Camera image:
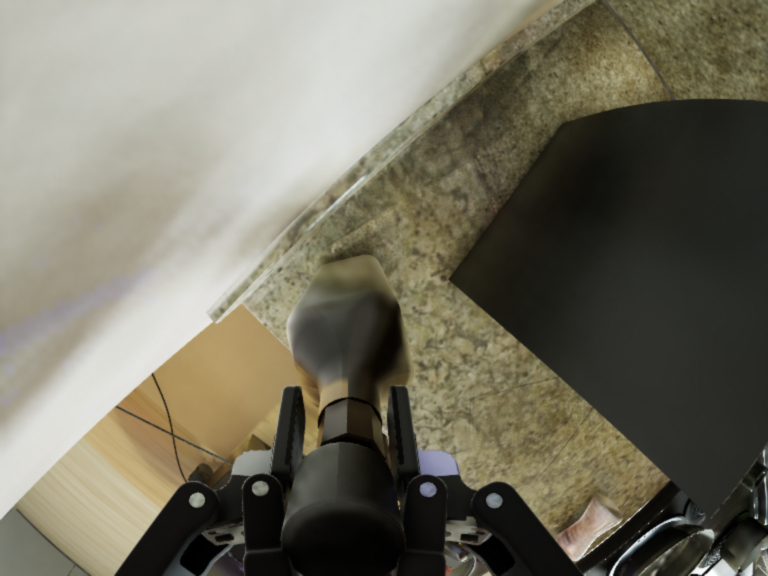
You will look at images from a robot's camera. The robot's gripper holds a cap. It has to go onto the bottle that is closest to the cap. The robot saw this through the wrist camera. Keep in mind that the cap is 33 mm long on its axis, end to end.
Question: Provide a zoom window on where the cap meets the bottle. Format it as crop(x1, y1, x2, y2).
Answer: crop(220, 340, 450, 570)
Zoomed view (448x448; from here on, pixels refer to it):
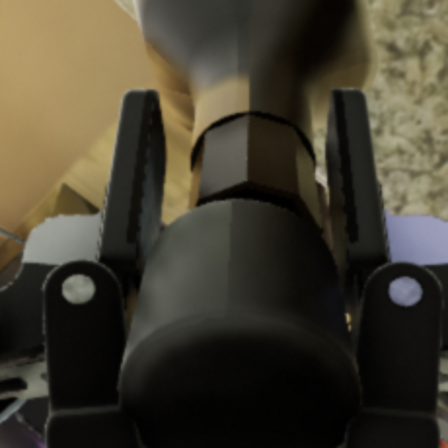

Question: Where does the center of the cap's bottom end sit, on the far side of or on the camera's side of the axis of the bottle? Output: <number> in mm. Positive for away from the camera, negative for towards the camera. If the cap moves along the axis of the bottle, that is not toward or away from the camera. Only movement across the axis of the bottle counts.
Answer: -4.0

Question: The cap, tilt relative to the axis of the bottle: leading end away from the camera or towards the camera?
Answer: Away

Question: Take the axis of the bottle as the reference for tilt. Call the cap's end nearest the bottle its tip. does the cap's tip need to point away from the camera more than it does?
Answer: no

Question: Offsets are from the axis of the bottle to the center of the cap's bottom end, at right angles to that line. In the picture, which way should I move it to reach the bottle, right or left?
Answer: right
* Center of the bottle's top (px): (252, 236)
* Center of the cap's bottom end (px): (241, 277)
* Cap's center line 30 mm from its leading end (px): (240, 396)
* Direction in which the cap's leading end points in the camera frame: [-0.09, -0.06, 0.99]
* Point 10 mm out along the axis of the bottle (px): (252, 270)
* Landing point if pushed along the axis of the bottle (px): (242, 219)
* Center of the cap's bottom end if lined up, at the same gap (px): (252, 294)
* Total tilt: 8 degrees
